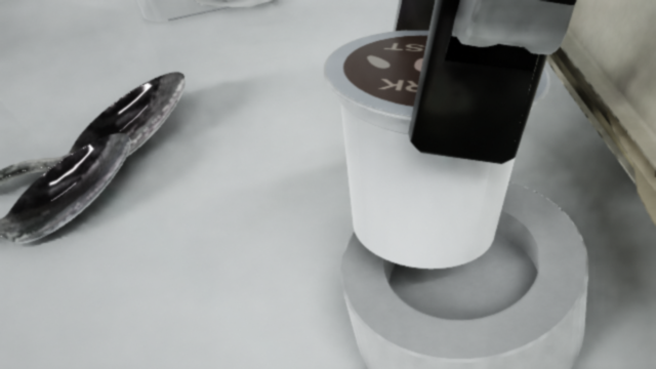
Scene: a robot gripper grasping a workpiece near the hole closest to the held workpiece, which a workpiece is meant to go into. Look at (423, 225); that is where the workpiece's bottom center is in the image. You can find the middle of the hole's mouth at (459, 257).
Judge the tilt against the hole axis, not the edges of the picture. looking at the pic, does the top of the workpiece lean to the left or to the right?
right
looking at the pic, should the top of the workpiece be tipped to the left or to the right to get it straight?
left
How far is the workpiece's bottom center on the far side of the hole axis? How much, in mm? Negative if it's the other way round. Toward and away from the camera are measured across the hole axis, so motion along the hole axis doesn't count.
+7
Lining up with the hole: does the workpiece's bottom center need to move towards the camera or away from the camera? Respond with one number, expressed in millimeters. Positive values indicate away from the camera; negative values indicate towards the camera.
-7
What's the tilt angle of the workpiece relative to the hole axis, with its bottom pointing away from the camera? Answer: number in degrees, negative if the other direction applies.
-11
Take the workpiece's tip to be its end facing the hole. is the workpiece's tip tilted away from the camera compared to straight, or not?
no
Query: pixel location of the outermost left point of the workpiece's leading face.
(352, 223)
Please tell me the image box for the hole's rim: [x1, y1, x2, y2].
[384, 203, 539, 320]
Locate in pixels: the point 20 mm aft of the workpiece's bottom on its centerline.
(428, 159)
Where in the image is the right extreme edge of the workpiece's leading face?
(494, 227)
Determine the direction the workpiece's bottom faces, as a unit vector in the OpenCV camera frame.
[0.00, 0.85, 0.53]
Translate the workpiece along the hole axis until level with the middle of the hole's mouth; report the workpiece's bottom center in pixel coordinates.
(425, 240)
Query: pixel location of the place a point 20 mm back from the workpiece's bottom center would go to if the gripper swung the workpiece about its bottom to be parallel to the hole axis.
(414, 168)
